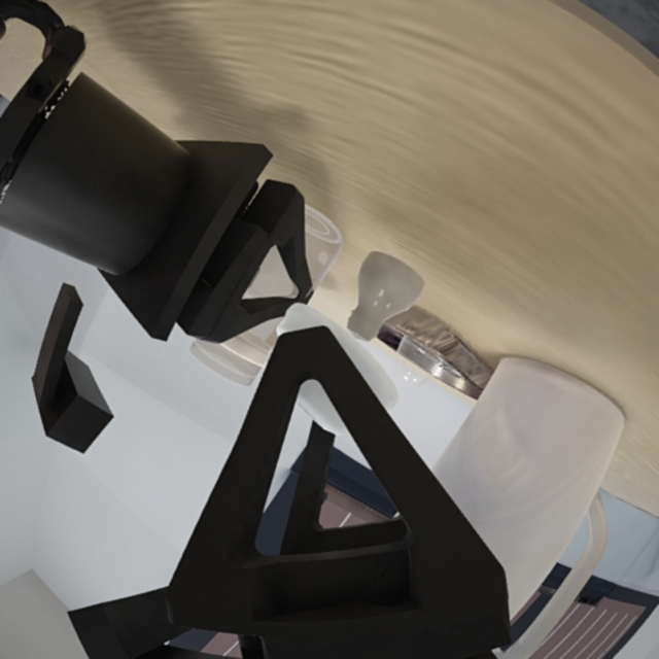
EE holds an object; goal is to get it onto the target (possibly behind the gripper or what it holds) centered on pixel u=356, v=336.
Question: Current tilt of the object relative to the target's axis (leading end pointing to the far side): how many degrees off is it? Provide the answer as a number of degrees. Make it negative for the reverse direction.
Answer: 14
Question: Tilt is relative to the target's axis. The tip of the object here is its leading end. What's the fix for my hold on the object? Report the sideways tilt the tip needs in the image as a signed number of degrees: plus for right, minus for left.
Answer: -11°
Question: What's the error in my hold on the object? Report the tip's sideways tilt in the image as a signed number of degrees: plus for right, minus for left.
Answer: 11°
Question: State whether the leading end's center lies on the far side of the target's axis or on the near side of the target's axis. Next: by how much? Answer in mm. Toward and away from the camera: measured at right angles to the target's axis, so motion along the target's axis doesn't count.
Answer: Unclear from this view: somewhere between 14 mm to the near side and 8 mm to the far side. A closer look or another angle would help.
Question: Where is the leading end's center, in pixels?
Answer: [344, 355]
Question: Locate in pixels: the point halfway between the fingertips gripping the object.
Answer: [323, 364]
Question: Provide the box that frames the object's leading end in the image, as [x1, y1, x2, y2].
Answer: [292, 301, 400, 403]
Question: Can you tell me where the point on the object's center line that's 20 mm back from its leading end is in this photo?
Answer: [305, 396]
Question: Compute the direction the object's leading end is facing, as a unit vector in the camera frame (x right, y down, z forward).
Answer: [0.68, -0.69, 0.26]
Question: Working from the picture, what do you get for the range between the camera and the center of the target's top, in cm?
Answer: 11.9 cm
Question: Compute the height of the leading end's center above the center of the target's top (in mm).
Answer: 8 mm
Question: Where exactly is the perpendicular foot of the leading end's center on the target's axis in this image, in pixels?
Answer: [344, 356]
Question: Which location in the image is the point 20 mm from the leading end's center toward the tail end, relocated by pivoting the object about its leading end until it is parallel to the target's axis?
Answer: [314, 402]
